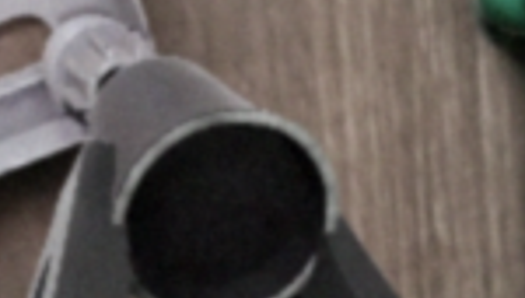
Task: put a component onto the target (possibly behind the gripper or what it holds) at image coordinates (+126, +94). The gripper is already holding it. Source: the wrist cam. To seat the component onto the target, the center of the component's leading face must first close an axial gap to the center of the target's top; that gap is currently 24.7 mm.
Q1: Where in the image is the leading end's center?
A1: [157, 121]
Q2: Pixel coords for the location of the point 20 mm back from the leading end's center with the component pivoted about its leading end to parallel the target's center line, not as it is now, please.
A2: [191, 150]
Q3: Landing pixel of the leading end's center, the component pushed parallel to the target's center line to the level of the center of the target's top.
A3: [127, 95]
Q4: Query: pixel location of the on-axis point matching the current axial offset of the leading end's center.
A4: [155, 121]
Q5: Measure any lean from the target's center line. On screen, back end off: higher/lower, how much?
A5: Lower, 5.6°
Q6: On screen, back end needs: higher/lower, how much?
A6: Higher, 5.6°
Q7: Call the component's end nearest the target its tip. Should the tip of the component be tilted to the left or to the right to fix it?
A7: The tip should be tilted to the left.
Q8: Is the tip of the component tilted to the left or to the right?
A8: The tip is tilted to the right.
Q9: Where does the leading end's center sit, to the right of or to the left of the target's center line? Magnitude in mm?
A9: 0.3 mm right
